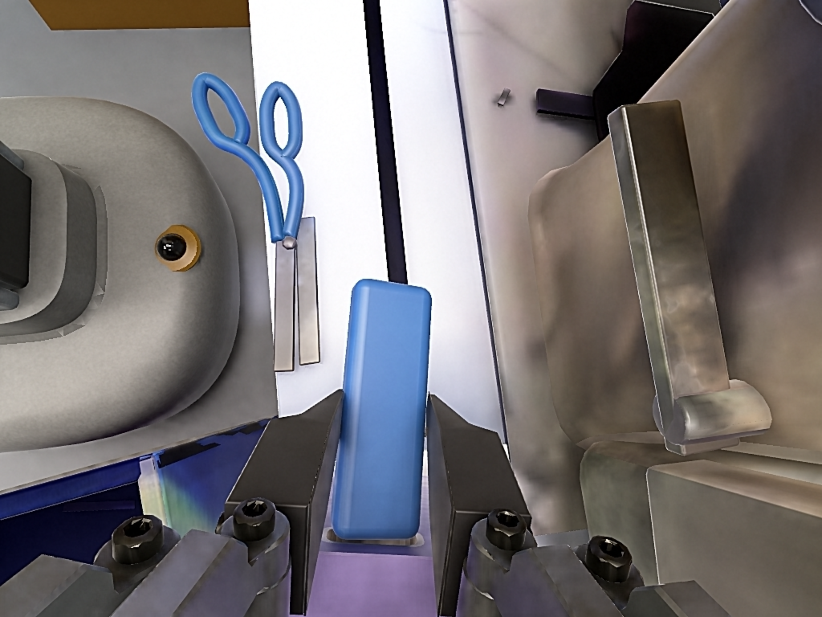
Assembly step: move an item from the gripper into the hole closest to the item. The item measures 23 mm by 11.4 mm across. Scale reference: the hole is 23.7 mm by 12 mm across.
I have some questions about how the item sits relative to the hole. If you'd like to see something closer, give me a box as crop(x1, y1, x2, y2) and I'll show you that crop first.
crop(130, 130, 600, 600)
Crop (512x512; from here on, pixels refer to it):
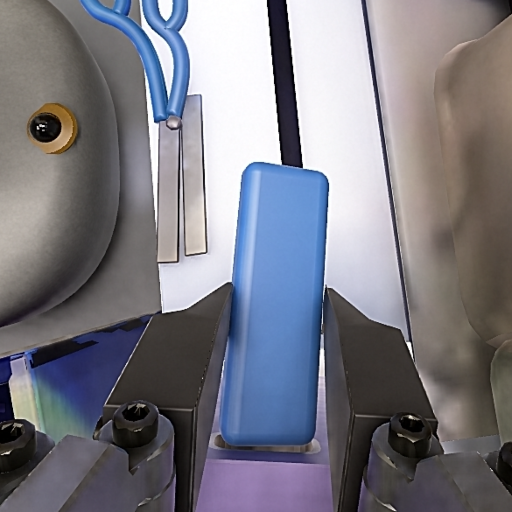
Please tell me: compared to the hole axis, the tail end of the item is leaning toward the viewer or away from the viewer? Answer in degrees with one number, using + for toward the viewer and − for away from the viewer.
-1.3
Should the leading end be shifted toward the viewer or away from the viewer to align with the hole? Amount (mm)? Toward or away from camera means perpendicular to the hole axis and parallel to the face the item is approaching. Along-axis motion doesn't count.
away, 2 mm
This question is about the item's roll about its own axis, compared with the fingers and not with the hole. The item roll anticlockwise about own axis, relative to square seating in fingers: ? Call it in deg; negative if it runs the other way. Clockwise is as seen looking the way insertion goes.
+13.3
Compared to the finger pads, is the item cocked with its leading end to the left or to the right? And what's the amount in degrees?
right, 0.2°
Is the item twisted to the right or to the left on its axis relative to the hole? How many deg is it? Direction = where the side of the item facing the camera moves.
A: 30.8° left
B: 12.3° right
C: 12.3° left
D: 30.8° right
B
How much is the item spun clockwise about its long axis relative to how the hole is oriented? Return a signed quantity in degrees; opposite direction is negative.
-12.3
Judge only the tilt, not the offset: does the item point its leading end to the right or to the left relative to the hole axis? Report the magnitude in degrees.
right, 0.5°
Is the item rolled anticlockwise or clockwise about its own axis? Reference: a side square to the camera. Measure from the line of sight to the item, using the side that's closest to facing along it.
anticlockwise
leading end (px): (266, 443)
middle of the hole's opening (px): (263, 442)
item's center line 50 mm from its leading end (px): (282, 235)
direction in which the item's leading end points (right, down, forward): [-0.07, 0.98, -0.20]
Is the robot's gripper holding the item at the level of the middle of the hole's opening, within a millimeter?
yes
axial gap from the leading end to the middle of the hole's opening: 0 mm
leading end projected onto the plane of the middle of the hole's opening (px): (266, 445)
